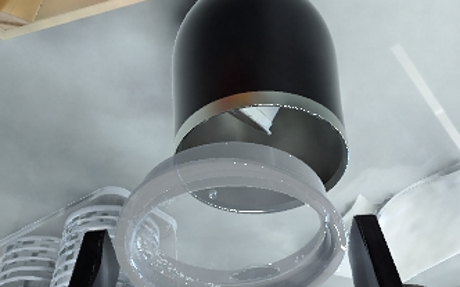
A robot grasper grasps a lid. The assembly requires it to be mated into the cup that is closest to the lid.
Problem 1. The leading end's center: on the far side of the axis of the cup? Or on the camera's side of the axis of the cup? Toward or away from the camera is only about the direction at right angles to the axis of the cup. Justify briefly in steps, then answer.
Leading end at (232, 215), cup at (261, 166)
Gap along the axis ≈ 35.2 mm
Pushed straight in, it lands at (231, 142)
Its miss has a component of 25.2 px towards the camera
Scale that way ≈ 1.46 px/mm
Offset = 25.2 / 1.46 = 17.3 mm
Final answer: Camera's side

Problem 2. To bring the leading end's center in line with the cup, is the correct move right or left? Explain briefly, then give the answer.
Leading end at (232, 215), cup at (261, 166)
Gap along the axis ≈ 35.2 mm
Pushed straight in, it lands at (231, 142)
Its miss has a component of 28.5 px left
Scale that way ≈ 2.3 px/mm
Offset = 28.5 / 2.3 = 12.4 mm
Final answer: Right

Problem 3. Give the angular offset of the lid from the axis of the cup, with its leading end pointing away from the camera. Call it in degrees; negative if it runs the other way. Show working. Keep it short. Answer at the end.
If it were straight, the lid would be seen about 58° from end-on
It's seen about 50° from end-on
Its back end leans 58 - 50 = 8° towards the camera, so its leading end points away from the camera
Final answer: 8
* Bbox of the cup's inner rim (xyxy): [177, 107, 344, 211]
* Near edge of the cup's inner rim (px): (260, 106)
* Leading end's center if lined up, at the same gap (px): (266, 237)
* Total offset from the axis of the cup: 21.2 mm
